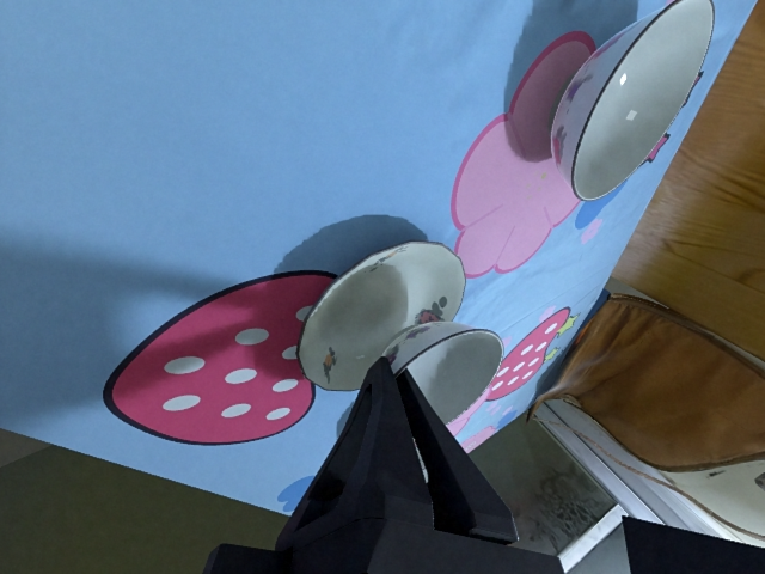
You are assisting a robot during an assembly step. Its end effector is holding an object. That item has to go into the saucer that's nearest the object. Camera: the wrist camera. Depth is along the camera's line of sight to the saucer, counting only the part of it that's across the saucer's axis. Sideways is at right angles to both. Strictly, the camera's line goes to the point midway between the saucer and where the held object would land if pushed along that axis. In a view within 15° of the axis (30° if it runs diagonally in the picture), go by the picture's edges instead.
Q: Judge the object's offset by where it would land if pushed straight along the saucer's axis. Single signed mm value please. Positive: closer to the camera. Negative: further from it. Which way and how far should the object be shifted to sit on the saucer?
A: 24.0
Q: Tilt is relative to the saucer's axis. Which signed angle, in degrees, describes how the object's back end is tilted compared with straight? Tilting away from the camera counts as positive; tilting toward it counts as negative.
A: -5°
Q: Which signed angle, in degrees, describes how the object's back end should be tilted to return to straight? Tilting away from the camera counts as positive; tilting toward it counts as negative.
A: +5°
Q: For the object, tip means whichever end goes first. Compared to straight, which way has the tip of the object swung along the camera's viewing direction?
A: Away from the camera
